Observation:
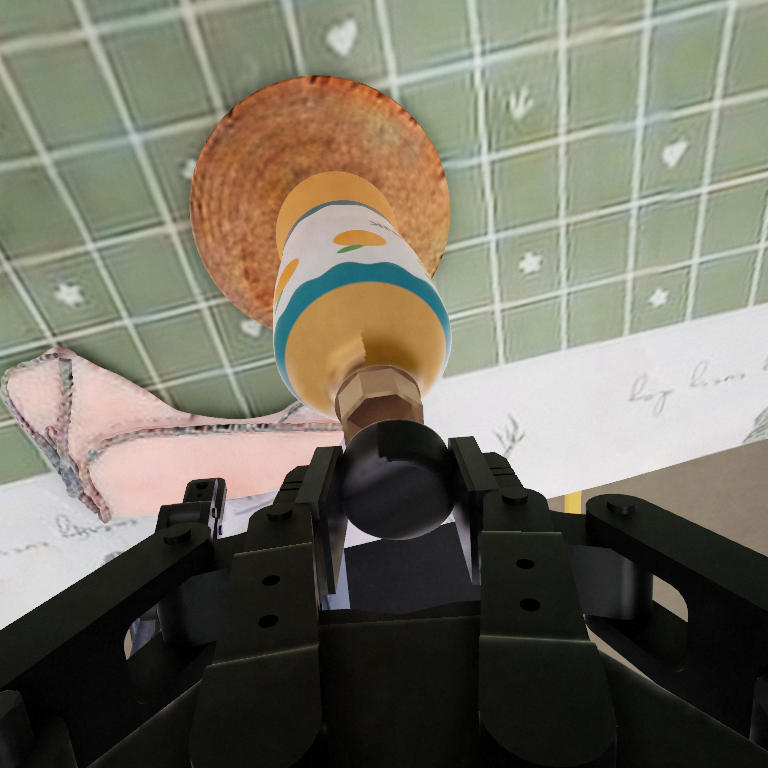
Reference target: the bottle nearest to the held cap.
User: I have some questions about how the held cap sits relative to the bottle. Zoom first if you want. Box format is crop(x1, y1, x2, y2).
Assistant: crop(330, 340, 540, 550)
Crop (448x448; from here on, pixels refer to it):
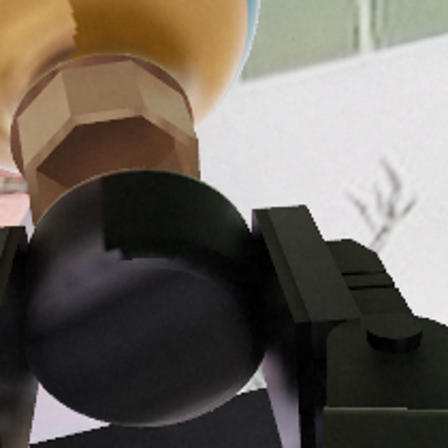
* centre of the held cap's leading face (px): (140, 253)
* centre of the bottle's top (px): (114, 184)
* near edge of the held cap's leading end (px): (118, 163)
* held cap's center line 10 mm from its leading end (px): (143, 304)
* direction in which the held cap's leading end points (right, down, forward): [-0.03, -0.52, 0.85]
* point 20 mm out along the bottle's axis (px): (138, 285)
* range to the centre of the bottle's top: 15.5 cm
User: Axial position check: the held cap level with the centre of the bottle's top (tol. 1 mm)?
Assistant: no
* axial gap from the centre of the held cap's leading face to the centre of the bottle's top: 5.4 mm
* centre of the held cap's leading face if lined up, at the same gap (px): (120, 209)
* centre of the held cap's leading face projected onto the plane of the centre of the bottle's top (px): (133, 227)
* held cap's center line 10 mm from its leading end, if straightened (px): (153, 304)
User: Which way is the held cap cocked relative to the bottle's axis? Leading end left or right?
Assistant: right
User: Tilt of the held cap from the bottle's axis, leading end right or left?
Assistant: right
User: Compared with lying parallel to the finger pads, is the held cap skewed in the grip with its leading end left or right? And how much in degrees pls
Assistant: left, 0.6°
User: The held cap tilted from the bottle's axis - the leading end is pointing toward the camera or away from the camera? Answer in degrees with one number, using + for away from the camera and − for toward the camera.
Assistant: +1.9
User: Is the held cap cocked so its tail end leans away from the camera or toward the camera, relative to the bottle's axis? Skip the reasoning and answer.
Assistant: toward
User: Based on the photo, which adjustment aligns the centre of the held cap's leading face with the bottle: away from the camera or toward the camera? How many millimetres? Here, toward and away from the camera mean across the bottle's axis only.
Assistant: toward, 7.9 mm
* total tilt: 6.7°
